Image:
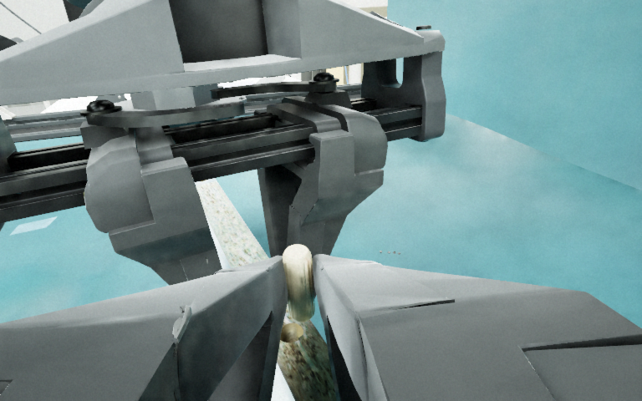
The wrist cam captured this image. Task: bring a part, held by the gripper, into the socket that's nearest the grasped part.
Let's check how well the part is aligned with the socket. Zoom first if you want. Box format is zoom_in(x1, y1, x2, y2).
zoom_in(190, 210, 370, 390)
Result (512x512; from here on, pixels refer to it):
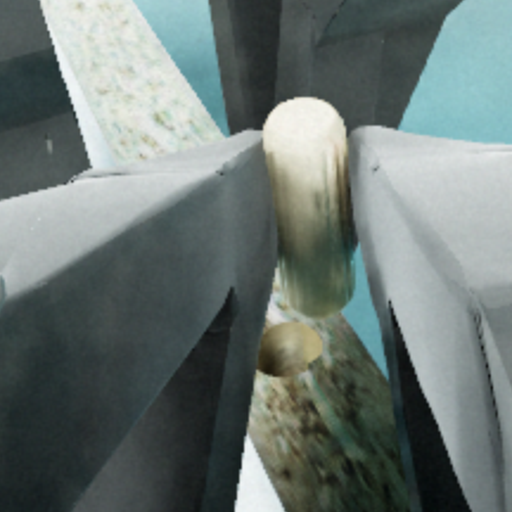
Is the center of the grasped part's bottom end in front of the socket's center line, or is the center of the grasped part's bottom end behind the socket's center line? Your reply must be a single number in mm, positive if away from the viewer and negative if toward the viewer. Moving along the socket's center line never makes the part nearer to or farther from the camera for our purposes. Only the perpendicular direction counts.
-0.8
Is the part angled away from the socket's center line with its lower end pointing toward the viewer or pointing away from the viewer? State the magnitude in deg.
away, 7°
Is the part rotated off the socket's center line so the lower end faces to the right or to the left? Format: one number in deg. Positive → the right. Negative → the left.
0
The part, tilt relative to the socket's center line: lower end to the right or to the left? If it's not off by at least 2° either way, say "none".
none
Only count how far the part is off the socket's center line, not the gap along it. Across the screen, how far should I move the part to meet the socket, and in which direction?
4.0 mm to the left
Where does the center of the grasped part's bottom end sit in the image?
(319, 298)
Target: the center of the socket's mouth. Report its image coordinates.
(286, 348)
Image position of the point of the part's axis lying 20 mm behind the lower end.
(306, 153)
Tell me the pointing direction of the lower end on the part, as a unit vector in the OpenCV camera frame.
[0.04, 0.85, 0.52]
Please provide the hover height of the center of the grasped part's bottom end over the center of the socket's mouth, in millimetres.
7.0 mm
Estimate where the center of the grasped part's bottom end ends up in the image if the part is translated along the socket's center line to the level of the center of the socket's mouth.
(324, 349)
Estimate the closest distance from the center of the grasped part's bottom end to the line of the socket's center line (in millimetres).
4.1 mm
